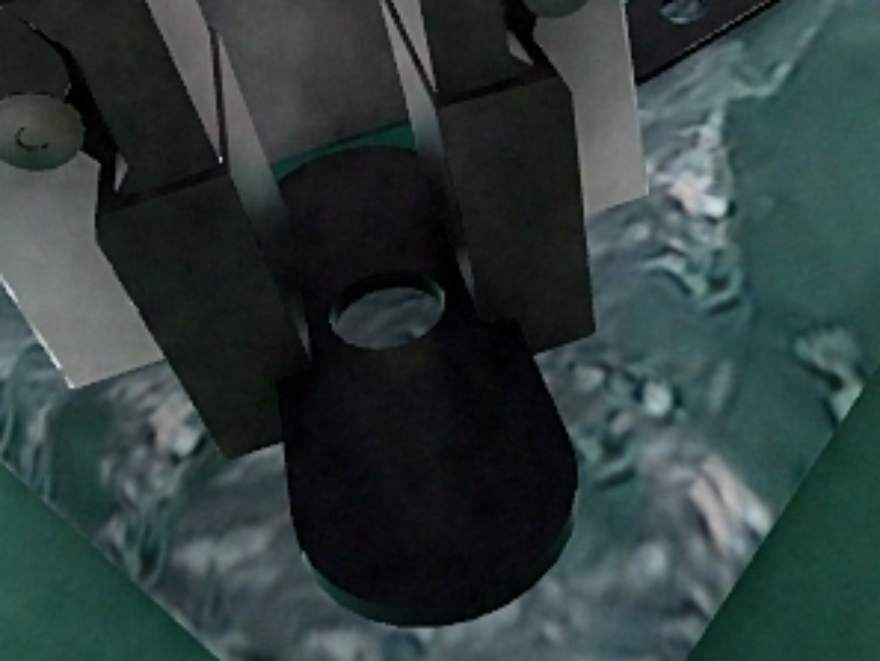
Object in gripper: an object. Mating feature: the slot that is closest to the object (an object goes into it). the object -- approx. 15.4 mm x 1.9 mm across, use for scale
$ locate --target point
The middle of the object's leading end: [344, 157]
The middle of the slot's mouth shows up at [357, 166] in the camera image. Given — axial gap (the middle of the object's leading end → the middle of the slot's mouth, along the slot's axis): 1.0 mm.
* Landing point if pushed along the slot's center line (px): [343, 151]
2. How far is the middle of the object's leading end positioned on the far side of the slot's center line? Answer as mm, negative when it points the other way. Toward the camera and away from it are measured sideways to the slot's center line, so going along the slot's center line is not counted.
-2
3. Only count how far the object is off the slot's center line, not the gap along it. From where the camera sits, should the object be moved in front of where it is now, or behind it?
behind
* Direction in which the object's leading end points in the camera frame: [-0.26, -0.49, 0.83]
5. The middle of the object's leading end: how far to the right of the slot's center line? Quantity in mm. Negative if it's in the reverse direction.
-1
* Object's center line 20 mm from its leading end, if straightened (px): [386, 309]
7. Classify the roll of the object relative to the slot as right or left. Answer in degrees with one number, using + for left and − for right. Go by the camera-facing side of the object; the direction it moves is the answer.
-6
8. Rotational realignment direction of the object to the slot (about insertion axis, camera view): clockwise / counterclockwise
counterclockwise
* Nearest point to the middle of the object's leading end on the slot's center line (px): [359, 172]
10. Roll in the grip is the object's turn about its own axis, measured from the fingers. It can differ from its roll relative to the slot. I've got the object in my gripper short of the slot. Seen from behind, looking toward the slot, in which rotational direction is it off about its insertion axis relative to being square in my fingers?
Clockwise
